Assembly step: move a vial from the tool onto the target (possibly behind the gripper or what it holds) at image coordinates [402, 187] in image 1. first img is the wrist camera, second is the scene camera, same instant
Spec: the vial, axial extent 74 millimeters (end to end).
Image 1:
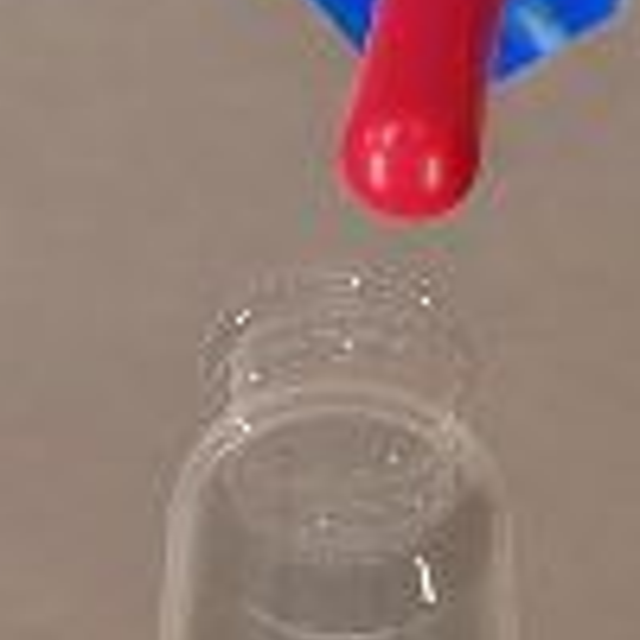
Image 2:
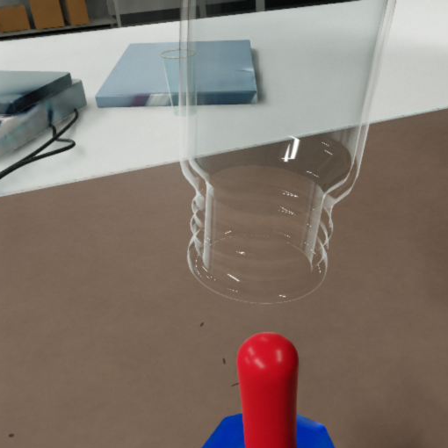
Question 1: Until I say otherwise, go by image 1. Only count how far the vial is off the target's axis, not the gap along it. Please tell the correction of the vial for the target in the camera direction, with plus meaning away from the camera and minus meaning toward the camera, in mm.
-3.3 mm

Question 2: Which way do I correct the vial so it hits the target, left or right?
right

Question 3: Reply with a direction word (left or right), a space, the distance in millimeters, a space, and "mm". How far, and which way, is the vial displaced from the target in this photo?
left 2.0 mm

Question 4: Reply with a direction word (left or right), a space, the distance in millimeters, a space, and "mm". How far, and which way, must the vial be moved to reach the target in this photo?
right 2.0 mm

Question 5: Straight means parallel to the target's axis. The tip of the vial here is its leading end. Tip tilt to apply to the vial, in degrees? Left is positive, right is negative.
-8°

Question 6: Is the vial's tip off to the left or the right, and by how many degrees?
The left, 8°

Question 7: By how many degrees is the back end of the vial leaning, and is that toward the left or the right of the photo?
8°, toward the right.
